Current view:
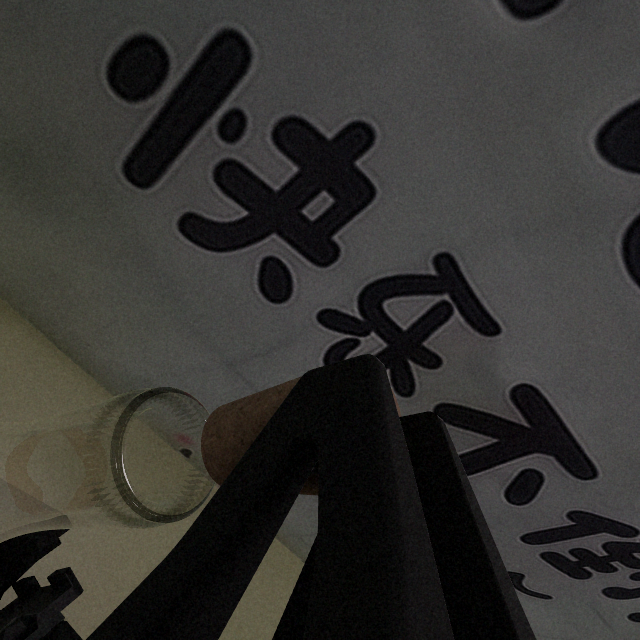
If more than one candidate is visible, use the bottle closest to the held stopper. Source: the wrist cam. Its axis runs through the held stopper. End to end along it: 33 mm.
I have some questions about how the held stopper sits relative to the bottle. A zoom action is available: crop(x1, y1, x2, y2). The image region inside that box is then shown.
crop(100, 370, 300, 570)
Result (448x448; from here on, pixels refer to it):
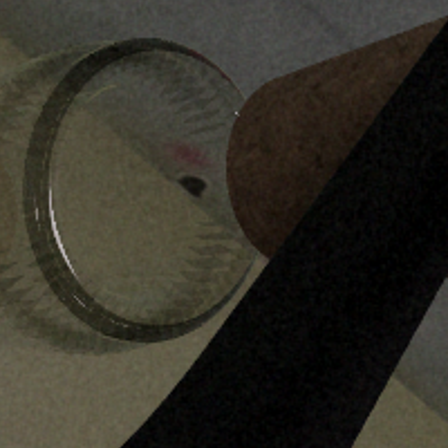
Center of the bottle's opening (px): (166, 183)
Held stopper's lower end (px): (293, 170)
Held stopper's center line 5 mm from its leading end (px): (333, 165)
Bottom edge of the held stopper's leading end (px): (305, 268)
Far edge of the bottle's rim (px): (256, 169)
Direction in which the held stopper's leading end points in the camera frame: [-0.78, 0.24, 0.58]
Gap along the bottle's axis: 13.1 mm
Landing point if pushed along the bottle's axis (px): (198, 185)
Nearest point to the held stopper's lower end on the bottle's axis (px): (261, 167)

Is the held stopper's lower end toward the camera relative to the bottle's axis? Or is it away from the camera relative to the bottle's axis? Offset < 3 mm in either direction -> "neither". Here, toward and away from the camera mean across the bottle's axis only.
Away
